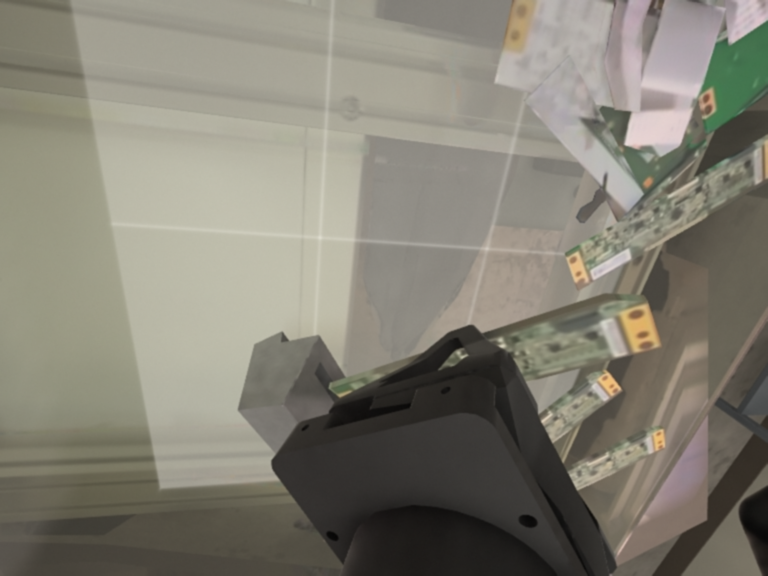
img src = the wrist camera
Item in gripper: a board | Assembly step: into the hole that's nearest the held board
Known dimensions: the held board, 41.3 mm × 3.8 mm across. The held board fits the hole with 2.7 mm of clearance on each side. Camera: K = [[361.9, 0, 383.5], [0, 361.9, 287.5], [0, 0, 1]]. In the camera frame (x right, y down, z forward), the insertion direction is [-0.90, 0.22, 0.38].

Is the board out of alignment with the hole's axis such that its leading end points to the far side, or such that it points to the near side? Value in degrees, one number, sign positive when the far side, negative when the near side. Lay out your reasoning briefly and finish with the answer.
If it were straight, the board would be seen about 60° from end-on
It's seen about 53° from end-on
Its rear end leans 60 - 53 = 7° to the near side, so its leading end points to the far side
So: 7
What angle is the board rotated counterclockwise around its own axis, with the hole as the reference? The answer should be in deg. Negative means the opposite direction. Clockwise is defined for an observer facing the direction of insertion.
8
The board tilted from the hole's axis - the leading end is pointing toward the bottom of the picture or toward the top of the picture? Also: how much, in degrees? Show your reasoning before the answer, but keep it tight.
Leading end at (351, 403)
50 mm back along its center line: (422, 382)
If it were straight, that would be at (429, 394)
The difference has a component of 12.8 px toward the top of the picture
At about 1.9 px/mm, that's 12.8 / 1.9 = 6.7 mm
Its rear end leans asin(6.7 / 50) = 8° that way, so its leading end points toward the bottom of the picture
So: 8° down
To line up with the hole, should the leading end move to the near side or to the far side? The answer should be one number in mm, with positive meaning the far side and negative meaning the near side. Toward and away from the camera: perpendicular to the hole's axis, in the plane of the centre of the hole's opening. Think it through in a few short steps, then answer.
Leading end at (351, 403), hole at (335, 395)
Gap along the axis ≈ 6.0 mm
Pushed straight in, it lands at (342, 404)
Its miss has a component of 6.1 px to the far side
Scale that way ≈ 0.88 px/mm
Offset = 6.1 / 0.88 = 6.9 mm
So: -6.9
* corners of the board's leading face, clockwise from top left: (330, 382), (371, 417), (370, 423), (328, 388)
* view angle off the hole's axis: 58°
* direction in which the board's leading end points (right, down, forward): [-0.82, 0.37, 0.44]
